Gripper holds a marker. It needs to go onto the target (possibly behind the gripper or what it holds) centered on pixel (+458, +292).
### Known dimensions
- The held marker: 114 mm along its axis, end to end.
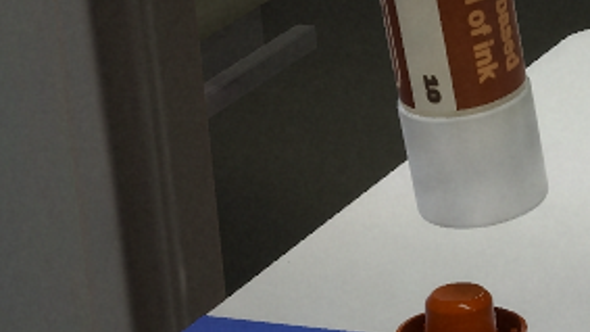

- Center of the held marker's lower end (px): [483, 199]
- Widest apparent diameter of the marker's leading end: 133 px
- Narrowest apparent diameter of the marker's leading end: 56 px
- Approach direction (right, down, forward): [0.05, 0.94, 0.33]
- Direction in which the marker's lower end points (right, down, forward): [0.14, 0.90, 0.41]
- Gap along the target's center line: 12 mm
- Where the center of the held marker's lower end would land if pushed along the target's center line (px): [489, 278]
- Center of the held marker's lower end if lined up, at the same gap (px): [451, 212]
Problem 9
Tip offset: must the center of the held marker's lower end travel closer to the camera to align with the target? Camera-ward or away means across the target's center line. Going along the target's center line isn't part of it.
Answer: Yes
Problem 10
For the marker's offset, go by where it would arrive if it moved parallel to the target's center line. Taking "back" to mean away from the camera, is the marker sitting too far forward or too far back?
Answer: too far back
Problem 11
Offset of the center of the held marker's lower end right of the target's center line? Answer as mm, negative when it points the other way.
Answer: 4
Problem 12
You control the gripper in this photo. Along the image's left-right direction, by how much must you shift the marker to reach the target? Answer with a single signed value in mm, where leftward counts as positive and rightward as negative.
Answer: +4 mm
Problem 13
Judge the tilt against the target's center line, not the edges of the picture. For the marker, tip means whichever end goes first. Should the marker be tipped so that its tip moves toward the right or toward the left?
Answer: Its tip should move toward the left.
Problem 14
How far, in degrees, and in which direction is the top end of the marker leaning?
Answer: 6° to the left
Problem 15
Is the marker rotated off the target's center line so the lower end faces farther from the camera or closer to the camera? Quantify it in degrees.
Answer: 4° farther
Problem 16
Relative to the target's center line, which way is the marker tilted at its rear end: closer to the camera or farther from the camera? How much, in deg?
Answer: 4° closer
